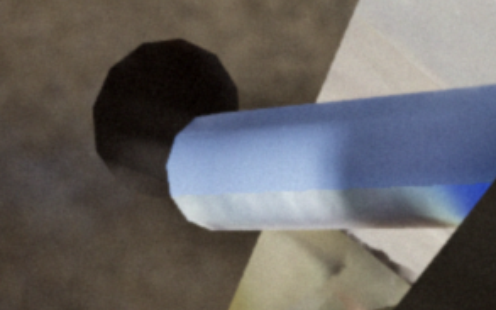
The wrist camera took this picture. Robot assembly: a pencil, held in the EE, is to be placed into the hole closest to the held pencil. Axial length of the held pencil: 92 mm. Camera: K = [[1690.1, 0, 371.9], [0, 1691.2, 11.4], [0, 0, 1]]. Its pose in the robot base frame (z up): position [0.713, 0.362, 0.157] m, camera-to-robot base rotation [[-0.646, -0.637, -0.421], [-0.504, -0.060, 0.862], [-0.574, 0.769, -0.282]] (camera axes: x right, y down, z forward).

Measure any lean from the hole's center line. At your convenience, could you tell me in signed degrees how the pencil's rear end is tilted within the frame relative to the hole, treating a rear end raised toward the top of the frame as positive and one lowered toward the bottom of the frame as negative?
+12°
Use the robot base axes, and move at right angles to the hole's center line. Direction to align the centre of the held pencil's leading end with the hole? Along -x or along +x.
+x
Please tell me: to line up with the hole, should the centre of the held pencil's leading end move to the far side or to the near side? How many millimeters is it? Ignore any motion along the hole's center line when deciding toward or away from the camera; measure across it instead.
1 mm to the near side
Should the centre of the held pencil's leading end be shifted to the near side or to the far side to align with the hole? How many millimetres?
1 mm to the near side
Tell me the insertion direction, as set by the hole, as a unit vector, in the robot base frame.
[0.00, 1.00, 0.00]
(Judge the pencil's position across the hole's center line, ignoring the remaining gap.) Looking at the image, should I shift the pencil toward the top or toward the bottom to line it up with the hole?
Shift it toward the top of the image.
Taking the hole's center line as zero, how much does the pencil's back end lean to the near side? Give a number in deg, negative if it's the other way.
-5
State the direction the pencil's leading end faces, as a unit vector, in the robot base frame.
[0.01, 0.98, 0.22]
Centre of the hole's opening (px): (168, 118)
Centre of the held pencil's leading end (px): (216, 171)
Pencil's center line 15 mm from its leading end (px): (344, 163)
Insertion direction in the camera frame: [-0.50, -0.06, 0.86]
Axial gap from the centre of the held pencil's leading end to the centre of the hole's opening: 9 mm
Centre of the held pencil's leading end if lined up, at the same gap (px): (216, 132)
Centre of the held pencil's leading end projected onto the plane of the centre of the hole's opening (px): (168, 155)
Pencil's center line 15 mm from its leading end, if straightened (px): (315, 204)
